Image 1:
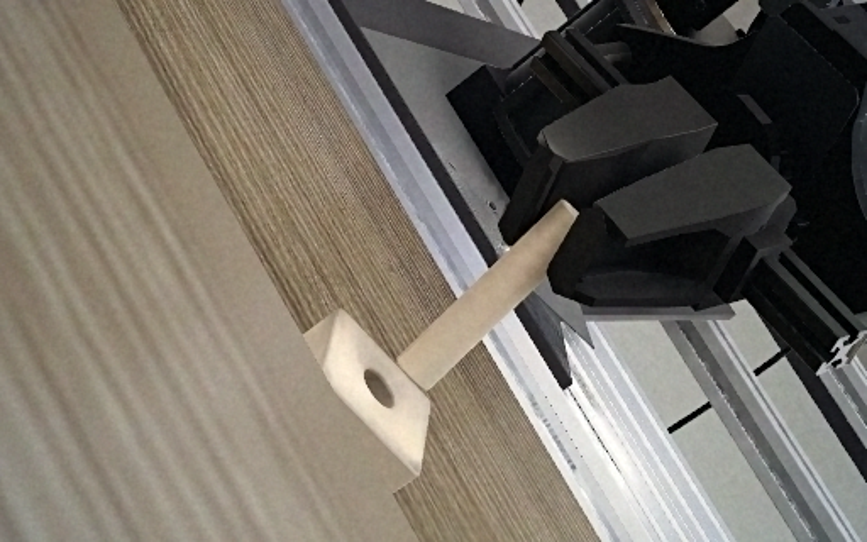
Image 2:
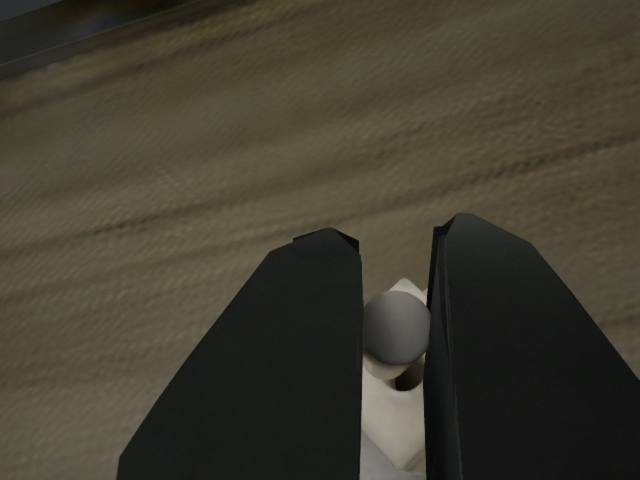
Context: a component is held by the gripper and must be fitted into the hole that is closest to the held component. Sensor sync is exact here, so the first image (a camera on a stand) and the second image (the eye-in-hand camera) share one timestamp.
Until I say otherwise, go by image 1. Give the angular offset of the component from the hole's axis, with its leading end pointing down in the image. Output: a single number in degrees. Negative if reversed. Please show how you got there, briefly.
Leading end at (411, 375)
30 mm back along its center line: (515, 274)
If it were straight, that would be at (523, 294)
The difference has a component of 20.2 px up in the image
At about 4.96 px/mm, that's 20.2 / 4.96 = 4.1 mm
Its rear end leans asin(4.1 / 30) = 8° that way, so its leading end points down in the image
Answer: 8
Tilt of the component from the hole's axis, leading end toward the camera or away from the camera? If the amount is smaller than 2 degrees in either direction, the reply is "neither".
toward
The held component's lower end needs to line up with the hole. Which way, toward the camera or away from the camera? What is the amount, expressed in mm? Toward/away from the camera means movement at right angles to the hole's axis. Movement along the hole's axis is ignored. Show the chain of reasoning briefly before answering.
Image 1: leading end at (411, 375), hole at (380, 387)
Image 2: leading end at (384, 356), hole at (402, 368)
Let g be the gap along the axis, d the offset away from image 1's camera, and s the offset downward in image 1
s ≈ 1.7 mm
In image 1 it looks 6.7 mm out along the axis: 0.91 g + 0.41 d = 6.7
In image 2 it looks 3.9 mm out along the axis: 0.24 g - 0.94 d + 0.25 s = 3.9
Solving: g = 8.1 mm, d = -1.6 mm
Answer: 1.6 mm away
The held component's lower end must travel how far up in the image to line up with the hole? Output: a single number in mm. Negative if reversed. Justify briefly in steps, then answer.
Leading end at (411, 375), hole at (380, 387)
Gap along the axis ≈ 8.1 mm
Pushed straight in, it lands at (382, 396)
Its miss has a component of 8.0 px down in the image
Scale that way ≈ 4.82 px/mm
Offset = 8.0 / 4.82 = 1.7 mm
Answer: 1.7
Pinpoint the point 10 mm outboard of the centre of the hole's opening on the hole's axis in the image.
(416, 361)
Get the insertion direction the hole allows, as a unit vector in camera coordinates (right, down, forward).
[-0.75, 0.56, 0.36]
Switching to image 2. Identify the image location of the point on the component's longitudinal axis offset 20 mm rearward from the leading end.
(388, 347)
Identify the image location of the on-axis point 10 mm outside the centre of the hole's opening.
(394, 358)
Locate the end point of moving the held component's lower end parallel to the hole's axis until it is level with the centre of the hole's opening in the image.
(391, 364)
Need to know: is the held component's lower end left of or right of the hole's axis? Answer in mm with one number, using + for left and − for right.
2.1
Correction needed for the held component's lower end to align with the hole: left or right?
right
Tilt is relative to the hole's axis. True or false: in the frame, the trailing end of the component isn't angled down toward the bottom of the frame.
False
